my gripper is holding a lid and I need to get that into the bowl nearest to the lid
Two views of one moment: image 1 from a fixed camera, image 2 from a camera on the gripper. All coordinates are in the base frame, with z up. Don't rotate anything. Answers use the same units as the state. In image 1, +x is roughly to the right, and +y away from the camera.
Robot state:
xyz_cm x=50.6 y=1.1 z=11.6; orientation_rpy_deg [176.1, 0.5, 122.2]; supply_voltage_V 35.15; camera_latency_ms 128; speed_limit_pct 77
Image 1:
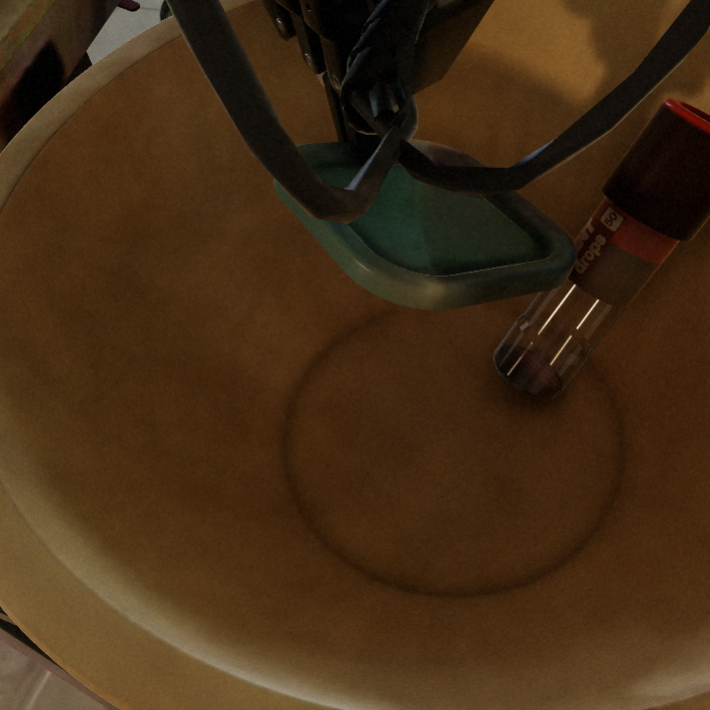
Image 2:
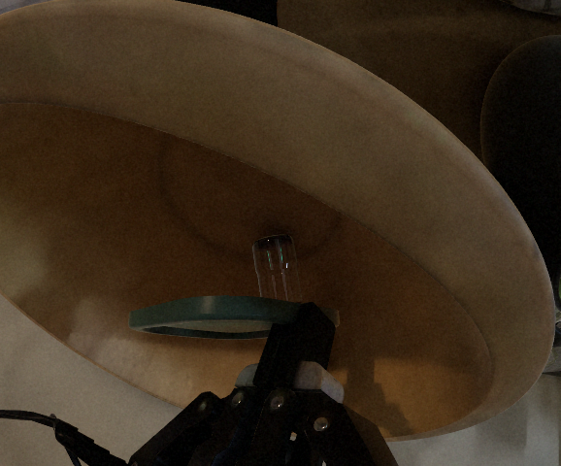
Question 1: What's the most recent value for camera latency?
128 ms
